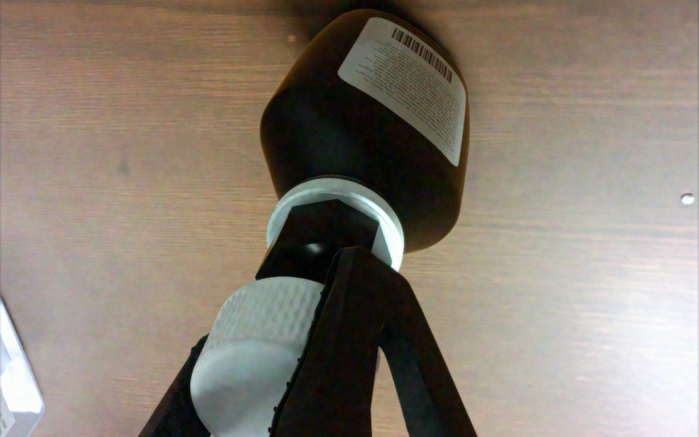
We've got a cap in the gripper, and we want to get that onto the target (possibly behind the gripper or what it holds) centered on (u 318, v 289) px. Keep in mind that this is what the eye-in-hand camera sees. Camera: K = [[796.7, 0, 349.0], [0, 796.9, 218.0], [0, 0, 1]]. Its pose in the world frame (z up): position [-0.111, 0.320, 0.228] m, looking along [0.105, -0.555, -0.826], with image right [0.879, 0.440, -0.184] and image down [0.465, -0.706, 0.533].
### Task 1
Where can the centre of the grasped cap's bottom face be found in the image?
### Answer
(297, 344)
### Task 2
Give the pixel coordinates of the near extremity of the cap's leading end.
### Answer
(319, 282)
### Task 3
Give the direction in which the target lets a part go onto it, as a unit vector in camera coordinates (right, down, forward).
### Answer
[0.18, -0.53, 0.83]
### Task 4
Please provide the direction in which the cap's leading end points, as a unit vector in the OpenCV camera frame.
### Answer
[0.17, -0.52, 0.84]
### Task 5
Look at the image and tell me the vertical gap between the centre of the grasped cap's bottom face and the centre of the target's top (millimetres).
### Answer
13.5
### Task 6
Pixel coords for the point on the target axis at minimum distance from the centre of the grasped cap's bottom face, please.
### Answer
(302, 334)
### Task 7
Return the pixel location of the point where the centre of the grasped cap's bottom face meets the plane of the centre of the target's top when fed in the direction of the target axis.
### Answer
(313, 299)
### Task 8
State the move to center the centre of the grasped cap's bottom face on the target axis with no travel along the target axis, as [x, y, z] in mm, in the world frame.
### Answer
[-0.3, 2.8, 0.0]
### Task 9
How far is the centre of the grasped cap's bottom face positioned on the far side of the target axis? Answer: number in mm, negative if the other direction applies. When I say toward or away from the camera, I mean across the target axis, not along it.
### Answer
2.8
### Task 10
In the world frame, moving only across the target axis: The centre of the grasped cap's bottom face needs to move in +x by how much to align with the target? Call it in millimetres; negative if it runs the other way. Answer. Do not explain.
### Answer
-0.3
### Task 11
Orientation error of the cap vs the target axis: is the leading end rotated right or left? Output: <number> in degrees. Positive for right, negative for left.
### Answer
0
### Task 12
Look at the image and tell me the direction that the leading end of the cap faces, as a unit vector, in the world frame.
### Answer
[0.00, -0.02, -1.00]
